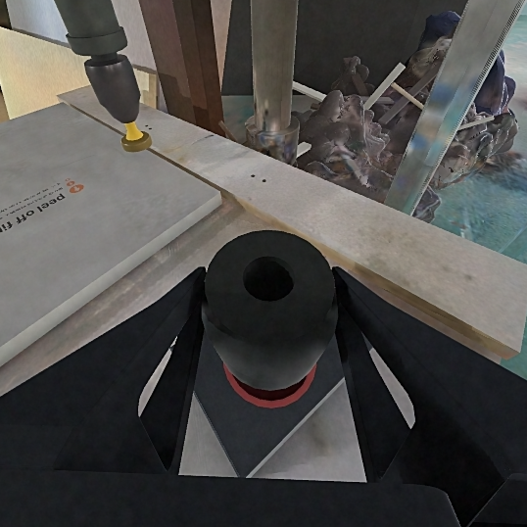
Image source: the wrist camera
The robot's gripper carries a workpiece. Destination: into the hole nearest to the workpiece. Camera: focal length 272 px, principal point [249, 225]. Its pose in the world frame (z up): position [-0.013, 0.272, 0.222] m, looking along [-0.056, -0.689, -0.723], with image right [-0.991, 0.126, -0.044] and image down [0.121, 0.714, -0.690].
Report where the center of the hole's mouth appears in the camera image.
[269, 352]
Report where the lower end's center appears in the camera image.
[268, 331]
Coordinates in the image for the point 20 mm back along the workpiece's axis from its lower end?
[268, 311]
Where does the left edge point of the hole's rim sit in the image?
[228, 350]
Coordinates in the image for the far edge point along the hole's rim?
[269, 314]
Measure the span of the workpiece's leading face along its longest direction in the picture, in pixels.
106
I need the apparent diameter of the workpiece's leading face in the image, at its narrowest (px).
103
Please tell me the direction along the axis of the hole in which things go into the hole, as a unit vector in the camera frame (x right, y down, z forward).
[0.04, 0.69, 0.72]
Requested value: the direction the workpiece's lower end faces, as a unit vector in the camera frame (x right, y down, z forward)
[0.05, 0.69, 0.72]
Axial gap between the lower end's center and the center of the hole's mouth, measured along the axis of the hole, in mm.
55.0 mm
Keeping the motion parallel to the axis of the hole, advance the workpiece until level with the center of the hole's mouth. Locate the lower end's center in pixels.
[267, 368]
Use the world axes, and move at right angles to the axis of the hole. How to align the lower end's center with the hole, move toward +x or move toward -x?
-x
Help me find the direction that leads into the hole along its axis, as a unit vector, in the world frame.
[0.00, 0.00, -1.00]
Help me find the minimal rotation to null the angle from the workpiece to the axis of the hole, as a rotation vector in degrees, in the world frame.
[0, 0, 0]
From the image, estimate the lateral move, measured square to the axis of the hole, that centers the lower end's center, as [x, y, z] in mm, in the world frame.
[-2.5, -8.8, 0.0]
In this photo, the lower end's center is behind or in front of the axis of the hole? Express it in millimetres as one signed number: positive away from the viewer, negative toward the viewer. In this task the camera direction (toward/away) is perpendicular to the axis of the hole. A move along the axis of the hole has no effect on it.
-9.1
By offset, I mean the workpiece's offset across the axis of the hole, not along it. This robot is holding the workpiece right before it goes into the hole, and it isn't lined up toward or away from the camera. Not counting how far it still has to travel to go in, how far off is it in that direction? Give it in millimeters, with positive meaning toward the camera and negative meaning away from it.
+9.1 mm
